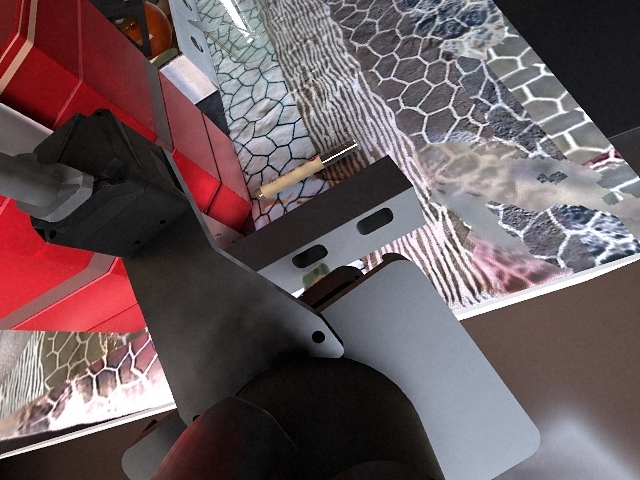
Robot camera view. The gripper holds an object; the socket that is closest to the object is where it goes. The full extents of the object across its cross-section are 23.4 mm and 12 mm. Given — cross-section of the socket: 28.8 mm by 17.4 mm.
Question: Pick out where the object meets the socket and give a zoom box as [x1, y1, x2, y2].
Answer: [270, 200, 370, 300]
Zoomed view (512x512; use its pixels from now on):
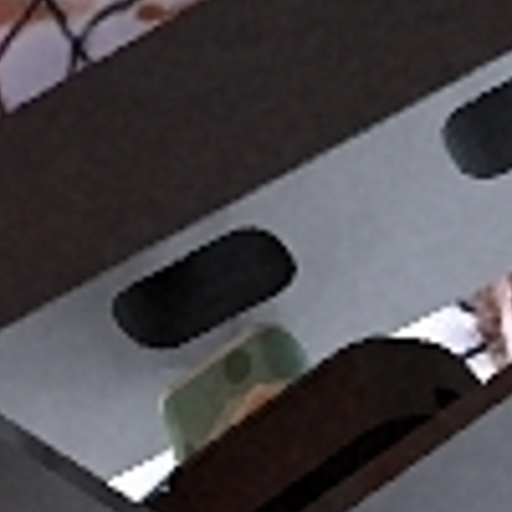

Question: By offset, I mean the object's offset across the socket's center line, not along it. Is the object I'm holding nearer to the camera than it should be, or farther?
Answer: It's farther than it should be.

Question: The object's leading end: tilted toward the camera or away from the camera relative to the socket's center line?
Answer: away

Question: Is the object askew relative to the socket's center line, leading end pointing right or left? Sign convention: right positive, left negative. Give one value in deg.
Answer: -3

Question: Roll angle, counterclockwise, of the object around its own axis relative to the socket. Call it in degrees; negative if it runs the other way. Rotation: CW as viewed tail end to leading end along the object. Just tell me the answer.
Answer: 4

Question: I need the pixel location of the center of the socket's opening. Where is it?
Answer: (204, 290)

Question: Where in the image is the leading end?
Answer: (230, 376)

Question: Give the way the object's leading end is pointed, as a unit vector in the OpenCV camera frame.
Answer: [-0.24, -0.51, 0.83]

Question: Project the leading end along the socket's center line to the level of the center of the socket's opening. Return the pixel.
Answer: (212, 310)
